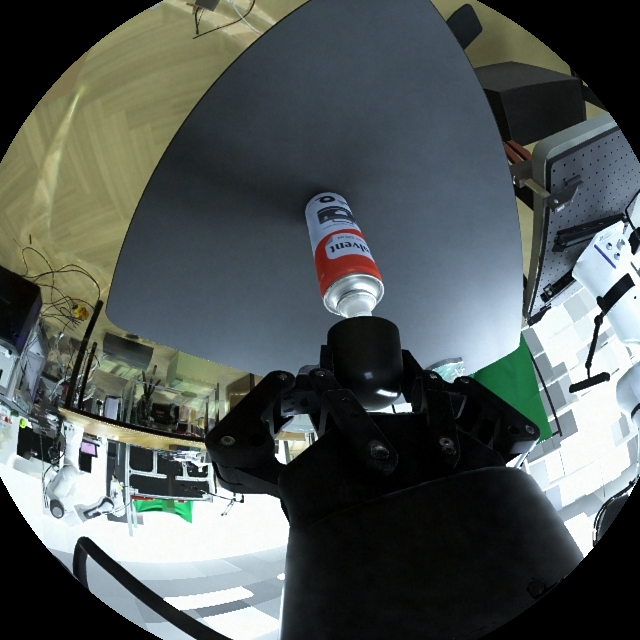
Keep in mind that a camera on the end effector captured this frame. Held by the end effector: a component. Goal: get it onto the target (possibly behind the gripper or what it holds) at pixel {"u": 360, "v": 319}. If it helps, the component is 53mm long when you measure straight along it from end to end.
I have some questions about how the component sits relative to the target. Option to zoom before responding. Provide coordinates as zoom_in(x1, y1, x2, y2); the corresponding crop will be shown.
zoom_in(290, 260, 440, 410)
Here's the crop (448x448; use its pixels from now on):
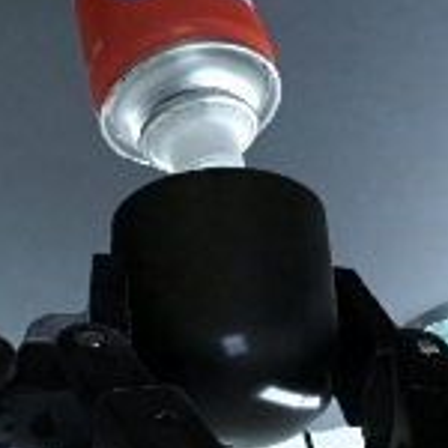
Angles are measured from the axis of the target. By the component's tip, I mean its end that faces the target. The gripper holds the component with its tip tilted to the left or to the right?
The tip is tilted to the right.
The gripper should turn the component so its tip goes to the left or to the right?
So the tip goes to the left.
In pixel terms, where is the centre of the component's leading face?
(219, 228)
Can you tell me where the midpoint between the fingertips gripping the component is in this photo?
(217, 292)
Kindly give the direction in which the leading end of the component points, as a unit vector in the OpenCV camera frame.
[0.05, -0.83, 0.56]
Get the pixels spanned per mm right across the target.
4.0
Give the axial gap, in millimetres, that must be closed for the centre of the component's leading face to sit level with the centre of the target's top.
14.6 mm
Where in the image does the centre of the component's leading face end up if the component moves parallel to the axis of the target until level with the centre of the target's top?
(205, 179)
